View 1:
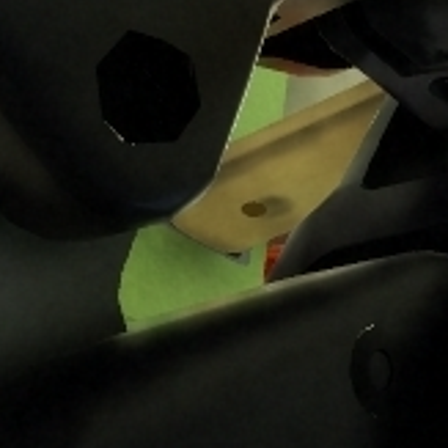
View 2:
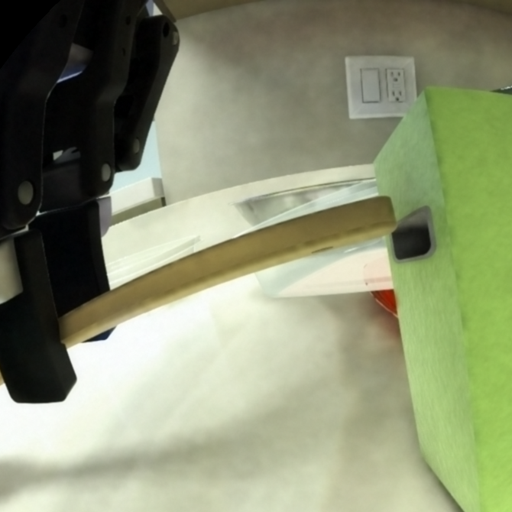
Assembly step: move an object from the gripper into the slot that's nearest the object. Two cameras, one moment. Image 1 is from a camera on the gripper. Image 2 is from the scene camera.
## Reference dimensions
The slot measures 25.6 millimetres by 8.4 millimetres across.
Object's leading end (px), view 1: [189, 221]
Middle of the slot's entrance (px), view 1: [195, 217]
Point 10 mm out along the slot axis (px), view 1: [229, 200]
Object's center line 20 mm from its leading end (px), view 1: [272, 183]
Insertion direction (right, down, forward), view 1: [-0.78, 0.41, 0.47]
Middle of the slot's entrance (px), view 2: [408, 239]
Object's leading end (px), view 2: [390, 217]
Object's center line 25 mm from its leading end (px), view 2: [269, 247]
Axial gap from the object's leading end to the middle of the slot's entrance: 4.4 mm
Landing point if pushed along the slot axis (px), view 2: [411, 214]
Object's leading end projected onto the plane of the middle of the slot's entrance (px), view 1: [174, 228]
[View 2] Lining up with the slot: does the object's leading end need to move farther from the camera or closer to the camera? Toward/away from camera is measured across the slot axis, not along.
Farther
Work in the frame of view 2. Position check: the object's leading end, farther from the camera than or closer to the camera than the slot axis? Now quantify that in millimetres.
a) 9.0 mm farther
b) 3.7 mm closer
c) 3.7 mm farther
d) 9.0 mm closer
b
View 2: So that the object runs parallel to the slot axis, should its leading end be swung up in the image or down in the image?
Down
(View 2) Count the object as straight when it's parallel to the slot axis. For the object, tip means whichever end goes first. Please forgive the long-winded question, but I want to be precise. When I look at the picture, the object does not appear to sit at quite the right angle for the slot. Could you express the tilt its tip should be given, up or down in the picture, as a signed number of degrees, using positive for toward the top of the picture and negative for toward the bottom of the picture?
-4°
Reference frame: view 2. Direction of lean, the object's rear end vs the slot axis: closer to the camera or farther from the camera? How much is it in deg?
6 degrees farther
